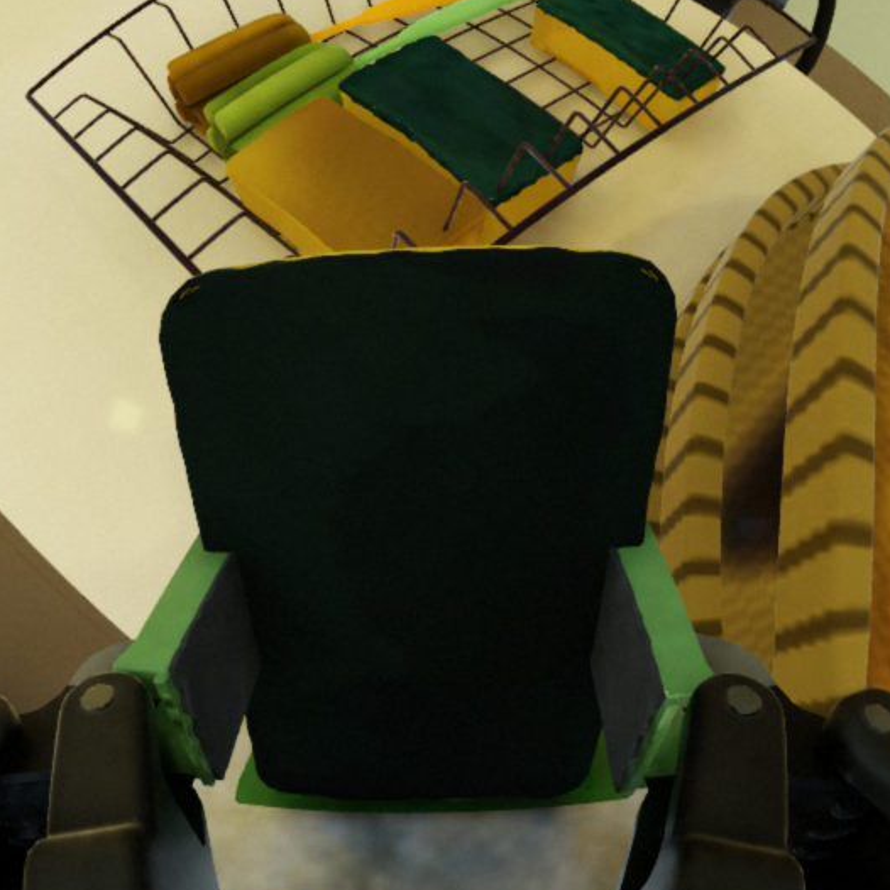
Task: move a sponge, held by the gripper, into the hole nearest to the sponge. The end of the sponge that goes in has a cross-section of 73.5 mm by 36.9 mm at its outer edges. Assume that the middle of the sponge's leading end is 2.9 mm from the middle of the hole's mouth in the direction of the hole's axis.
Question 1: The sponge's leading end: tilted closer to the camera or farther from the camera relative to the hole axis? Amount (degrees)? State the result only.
Farther, 12°
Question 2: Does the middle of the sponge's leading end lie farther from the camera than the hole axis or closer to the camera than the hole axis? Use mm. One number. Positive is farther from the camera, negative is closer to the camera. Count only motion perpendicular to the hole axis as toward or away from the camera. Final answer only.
-2.9
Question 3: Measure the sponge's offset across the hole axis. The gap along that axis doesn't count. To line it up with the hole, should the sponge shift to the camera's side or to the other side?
the other side
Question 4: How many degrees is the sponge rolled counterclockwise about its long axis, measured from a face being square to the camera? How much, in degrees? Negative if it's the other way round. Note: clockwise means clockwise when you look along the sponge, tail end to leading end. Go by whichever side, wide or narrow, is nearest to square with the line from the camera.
-1
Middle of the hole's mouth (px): (433,748)
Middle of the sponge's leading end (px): (423,746)
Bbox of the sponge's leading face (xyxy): [290, 693, 562, 805]
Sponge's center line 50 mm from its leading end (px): (421,569)
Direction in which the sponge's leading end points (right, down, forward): [0.05, 0.89, 0.46]
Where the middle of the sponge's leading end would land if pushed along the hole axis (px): (423,755)
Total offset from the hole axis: 3.8 mm
